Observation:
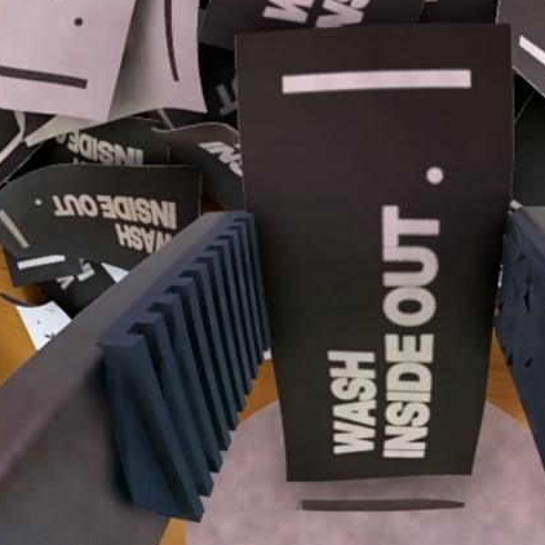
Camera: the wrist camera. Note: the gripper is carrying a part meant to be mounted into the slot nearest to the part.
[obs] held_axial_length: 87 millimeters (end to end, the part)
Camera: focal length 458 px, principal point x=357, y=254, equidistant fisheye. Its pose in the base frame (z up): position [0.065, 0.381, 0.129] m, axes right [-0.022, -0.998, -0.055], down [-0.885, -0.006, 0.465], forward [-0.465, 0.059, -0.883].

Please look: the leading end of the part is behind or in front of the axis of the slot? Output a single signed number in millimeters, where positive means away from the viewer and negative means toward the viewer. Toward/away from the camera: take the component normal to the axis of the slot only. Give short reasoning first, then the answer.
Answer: Leading end at x=379, y=480, slot at x=380, y=505
Gap along the axis ≈ 14.7 mm
Pushed straight in, it lands at x=378, y=513
Its miss has a component of 8.0 px toward the viewer
Scale that way ≈ 3.43 px/mm
Offset = 8.0 / 3.43 = 2.3 mm
Answer: -2.3
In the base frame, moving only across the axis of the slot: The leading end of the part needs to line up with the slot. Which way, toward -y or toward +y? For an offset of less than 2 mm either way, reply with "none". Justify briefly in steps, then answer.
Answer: Move to the right ≈ 0.4 mm, along [0.00, -1.00, 0.00]
Move away from the viewer ≈ 2.3 mm, along [0.00, 0.00, -1.00]
y: 0.4 × -1.0 + 2.3 × 0.0 = -0.4 mm
Answer: none
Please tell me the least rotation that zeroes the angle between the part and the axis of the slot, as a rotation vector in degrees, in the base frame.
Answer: [0, -7, -1]
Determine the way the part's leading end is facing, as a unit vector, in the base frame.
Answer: [-0.99, -0.02, 0.11]
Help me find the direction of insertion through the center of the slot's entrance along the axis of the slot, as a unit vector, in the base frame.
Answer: [-1.00, 0.00, 0.00]
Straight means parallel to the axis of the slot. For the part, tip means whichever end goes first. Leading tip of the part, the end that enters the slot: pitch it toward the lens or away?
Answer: Away
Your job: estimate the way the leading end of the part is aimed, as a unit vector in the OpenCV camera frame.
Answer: [0.03, 0.93, 0.36]
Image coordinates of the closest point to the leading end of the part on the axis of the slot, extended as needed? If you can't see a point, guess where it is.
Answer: x=381, y=472
